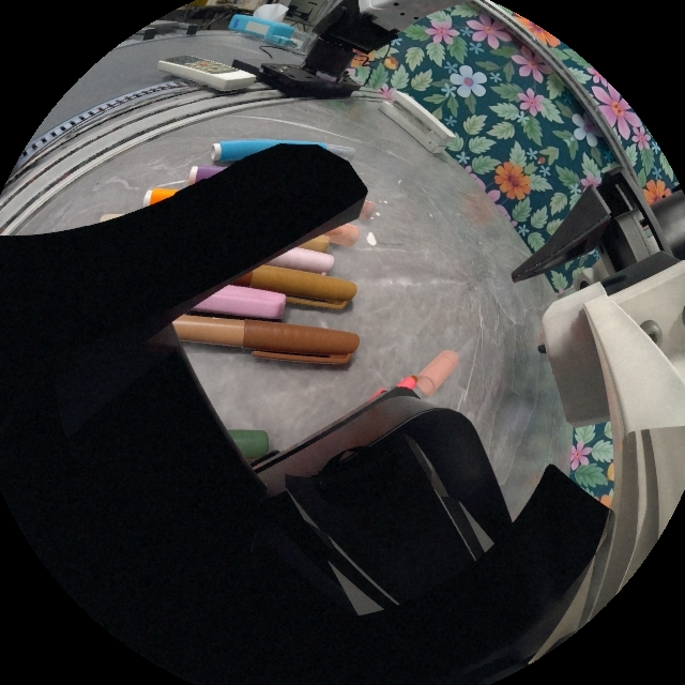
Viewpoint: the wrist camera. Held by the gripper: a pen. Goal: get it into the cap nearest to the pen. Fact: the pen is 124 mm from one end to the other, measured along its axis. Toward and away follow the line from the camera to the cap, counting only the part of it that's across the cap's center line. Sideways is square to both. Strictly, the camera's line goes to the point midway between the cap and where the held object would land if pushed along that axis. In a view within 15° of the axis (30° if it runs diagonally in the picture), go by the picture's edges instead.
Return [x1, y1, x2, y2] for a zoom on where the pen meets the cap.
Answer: [350, 300, 460, 410]
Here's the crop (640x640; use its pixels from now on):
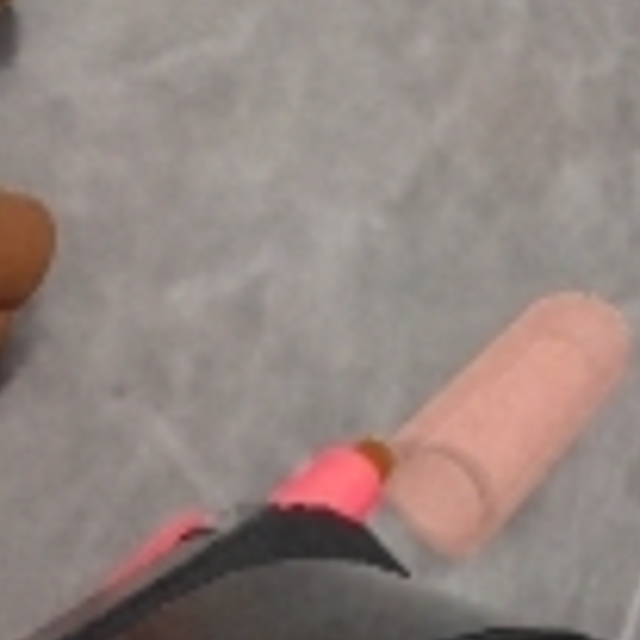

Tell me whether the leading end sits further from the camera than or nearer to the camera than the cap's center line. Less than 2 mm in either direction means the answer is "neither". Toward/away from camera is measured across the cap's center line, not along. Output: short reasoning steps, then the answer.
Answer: Leading end at [389, 447], cap at [438, 495]
Gap along the axis ≈ 6.1 mm
Pushed straight in, it lands at [419, 417]
Its miss has a component of 40.9 px nearer to the camera
Scale that way ≈ 6.5 px/mm
Offset = 40.9 / 6.5 = 6.3 mm
=> nearer

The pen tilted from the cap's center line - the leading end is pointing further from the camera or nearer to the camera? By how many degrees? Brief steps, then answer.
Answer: Leading end at [389, 447]
10 mm back along its center line: [339, 496]
If it were straight, that would be at [334, 499]
The difference has a component of 4.6 px nearer to the camera
At about 6.6 px/mm, that's 4.6 / 6.6 = 0.7 mm
Its back end leans asin(0.7 / 10) = 4° that way, so its leading end points further from the camera
=> further, 4 degrees

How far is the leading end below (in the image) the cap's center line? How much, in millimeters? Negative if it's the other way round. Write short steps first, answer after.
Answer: Leading end at [389, 447], cap at [438, 495]
Gap along the axis ≈ 6.1 mm
Pushed straight in, it lands at [419, 417]
Its miss has a component of 67.7 px toward the top of the picture
Scale that way ≈ 9.3 px/mm
Offset = 67.7 / 9.3 = 7.3 mm
=> -7.3

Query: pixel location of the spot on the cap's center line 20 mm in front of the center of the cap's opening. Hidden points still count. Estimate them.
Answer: [333, 601]
